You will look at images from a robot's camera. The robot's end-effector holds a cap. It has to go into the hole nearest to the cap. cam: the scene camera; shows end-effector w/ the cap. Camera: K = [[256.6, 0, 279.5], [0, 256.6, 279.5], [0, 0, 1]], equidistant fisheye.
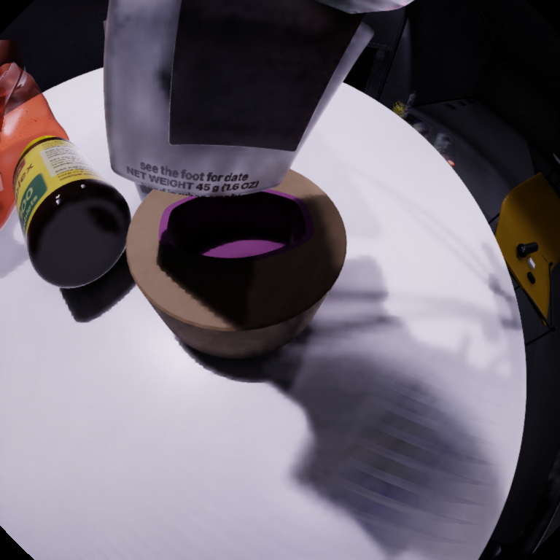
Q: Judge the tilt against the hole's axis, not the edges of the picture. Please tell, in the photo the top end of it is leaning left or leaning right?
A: right
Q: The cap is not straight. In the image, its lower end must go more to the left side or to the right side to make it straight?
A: right
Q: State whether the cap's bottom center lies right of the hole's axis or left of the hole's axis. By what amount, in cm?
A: Left, 0.97 cm
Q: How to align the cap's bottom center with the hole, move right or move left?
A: Right
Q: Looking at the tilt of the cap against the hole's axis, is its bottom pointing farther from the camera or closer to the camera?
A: Farther
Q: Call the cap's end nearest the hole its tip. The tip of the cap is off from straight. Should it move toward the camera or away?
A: toward
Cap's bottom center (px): [199, 154]
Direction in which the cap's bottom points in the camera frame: [-0.37, 0.37, 0.85]
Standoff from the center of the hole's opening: 2.62 cm
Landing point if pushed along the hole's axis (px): [207, 220]
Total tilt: 16°
